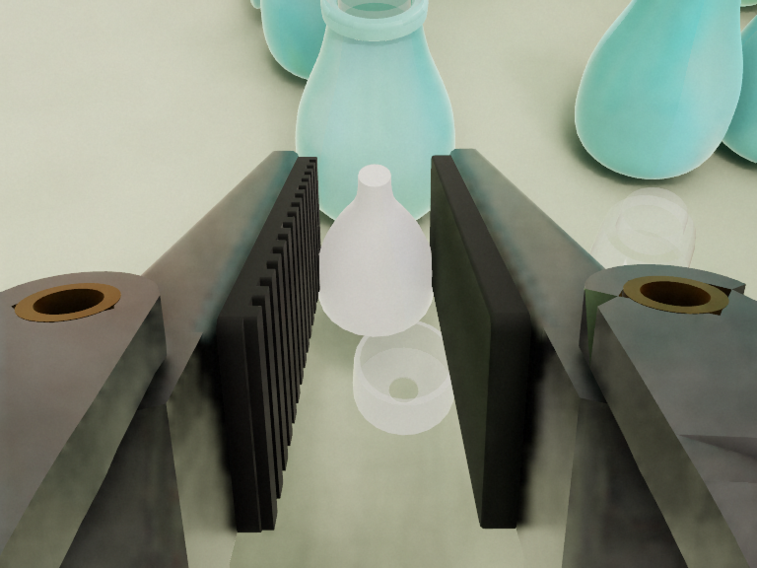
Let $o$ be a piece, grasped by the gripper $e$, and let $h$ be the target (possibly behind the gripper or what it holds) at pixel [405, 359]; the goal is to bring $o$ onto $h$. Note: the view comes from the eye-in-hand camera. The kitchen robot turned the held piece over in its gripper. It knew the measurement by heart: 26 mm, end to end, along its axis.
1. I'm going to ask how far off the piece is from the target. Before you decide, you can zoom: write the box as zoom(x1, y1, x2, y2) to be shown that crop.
zoom(220, 90, 590, 460)
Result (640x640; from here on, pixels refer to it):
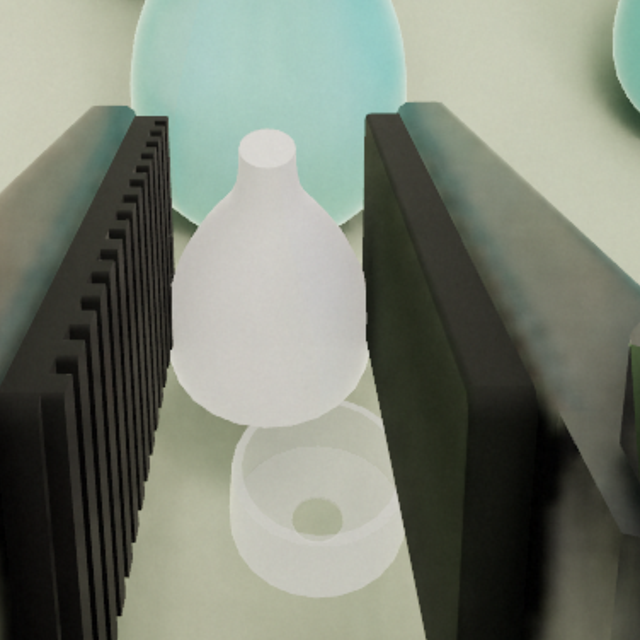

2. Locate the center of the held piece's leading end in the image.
x=269, y=345

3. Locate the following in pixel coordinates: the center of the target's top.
x=320, y=466

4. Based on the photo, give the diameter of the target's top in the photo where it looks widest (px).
178

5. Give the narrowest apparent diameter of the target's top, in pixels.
149

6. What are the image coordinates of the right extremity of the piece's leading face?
x=370, y=347

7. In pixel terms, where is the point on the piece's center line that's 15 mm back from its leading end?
x=268, y=240

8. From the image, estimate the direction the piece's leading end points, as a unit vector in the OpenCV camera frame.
[0.00, 0.62, 0.78]

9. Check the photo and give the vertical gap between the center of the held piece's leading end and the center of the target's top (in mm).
18.1

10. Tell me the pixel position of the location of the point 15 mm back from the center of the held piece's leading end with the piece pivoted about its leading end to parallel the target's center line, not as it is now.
x=268, y=238

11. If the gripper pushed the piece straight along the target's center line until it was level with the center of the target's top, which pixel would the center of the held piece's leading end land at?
x=270, y=449

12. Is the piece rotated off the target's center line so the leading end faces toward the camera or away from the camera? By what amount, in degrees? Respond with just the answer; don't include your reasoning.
0.8° away

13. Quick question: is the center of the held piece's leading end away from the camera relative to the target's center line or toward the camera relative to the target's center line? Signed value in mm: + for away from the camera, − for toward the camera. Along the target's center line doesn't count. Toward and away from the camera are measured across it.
+2.1

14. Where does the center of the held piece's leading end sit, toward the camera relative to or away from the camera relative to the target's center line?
Away

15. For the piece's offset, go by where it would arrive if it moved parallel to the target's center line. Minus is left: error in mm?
-5.5 mm

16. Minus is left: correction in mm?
5.5 mm

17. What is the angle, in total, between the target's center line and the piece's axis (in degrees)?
0.8
